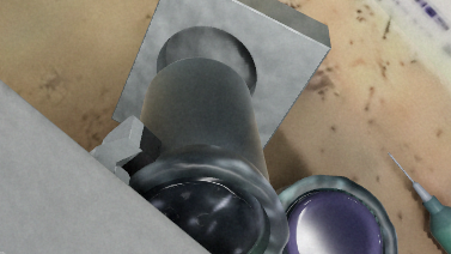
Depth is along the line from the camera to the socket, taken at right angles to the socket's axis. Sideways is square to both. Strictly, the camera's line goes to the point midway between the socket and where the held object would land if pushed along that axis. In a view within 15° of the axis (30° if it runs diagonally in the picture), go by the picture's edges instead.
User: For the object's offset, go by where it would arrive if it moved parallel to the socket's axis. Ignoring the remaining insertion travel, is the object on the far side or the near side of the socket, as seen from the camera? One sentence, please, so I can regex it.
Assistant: It is on the far side.
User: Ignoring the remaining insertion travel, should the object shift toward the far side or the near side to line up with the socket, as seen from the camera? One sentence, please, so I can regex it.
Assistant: It should shift toward the near side.
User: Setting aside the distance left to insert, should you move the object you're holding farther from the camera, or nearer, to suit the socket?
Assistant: Nearer
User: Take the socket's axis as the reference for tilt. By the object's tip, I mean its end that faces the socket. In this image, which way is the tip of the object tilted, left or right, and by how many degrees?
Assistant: Left, 12 degrees
